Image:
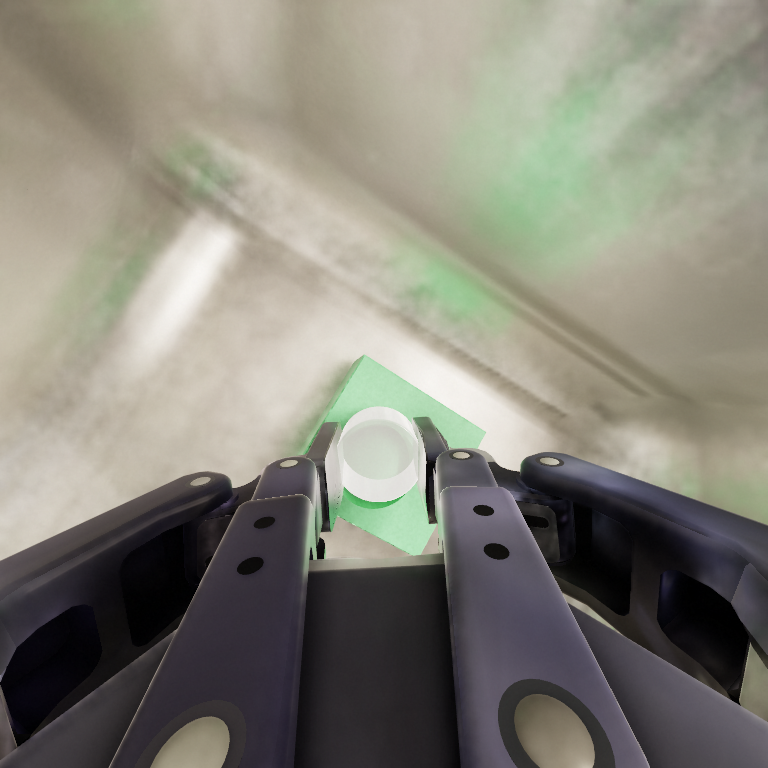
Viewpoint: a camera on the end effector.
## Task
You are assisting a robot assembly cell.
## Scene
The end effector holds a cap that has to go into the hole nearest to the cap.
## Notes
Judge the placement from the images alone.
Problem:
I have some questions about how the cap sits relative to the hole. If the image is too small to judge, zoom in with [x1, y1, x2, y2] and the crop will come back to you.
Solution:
[260, 310, 500, 550]
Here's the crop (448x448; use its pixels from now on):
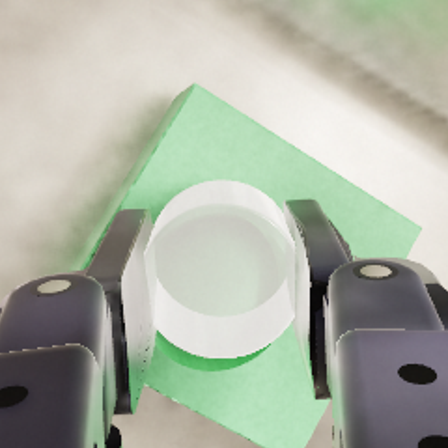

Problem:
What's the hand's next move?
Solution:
Swing the cap's rear end 11 degrees right and 11 degrees up in the image, pivoting on its leading end. Shift the cap 9.8 mm down in the image. Then slide it straight in.

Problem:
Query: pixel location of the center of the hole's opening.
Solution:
[217, 292]

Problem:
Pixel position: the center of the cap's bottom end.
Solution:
[221, 249]

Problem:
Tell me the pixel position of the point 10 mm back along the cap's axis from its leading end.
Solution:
[221, 267]

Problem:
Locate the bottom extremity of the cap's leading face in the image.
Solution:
[221, 316]

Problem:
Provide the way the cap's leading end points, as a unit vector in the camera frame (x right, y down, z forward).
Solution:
[-0.01, -0.16, 0.99]

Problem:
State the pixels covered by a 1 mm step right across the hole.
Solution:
4.6

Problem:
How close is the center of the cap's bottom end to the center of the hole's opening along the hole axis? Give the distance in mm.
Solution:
4.9 mm

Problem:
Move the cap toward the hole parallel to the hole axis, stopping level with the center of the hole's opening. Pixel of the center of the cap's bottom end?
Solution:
[217, 246]
